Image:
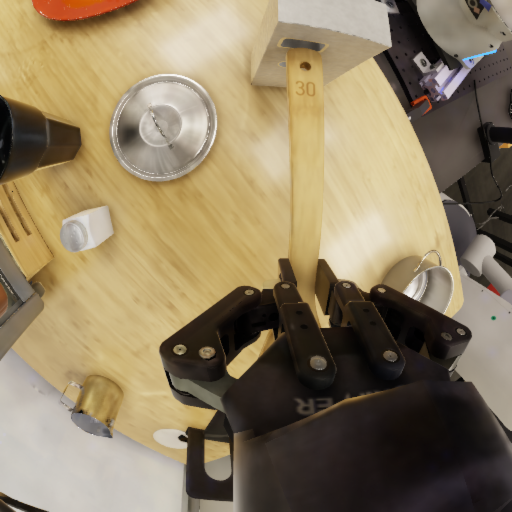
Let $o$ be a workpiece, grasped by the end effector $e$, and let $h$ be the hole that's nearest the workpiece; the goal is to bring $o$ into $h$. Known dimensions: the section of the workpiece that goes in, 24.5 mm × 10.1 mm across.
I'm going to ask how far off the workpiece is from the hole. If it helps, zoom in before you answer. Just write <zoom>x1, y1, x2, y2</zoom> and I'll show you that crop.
<zoom>240, 0, 380, 140</zoom>
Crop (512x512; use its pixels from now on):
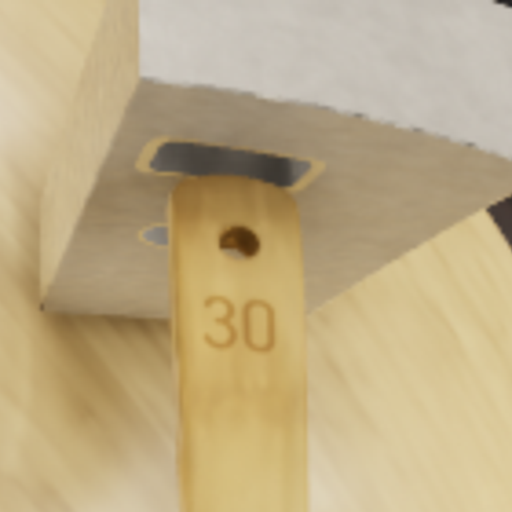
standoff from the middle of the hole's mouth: 3 mm
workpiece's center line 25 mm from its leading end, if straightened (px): (233, 295)
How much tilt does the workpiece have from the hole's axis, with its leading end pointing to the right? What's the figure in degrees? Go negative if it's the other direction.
-1
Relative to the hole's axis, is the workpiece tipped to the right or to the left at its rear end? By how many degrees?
1° right
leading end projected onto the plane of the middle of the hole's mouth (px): (230, 172)
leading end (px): (230, 183)
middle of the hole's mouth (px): (230, 164)
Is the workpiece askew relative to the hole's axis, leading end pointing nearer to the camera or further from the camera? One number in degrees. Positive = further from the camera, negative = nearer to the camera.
8
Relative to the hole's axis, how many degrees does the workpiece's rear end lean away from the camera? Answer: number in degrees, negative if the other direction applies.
-8
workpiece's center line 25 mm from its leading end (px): (235, 288)
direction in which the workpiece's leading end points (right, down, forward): [0.01, -0.98, -0.22]
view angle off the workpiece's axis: 57°
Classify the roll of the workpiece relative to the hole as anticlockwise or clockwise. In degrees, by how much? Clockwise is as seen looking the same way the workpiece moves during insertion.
7° anticlockwise
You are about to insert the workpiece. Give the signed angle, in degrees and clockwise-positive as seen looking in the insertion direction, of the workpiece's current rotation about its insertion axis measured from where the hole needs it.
-7°
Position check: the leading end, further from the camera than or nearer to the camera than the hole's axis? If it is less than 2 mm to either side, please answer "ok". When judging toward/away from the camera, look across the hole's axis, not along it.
further
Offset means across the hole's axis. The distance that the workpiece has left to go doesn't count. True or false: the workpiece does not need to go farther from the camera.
True
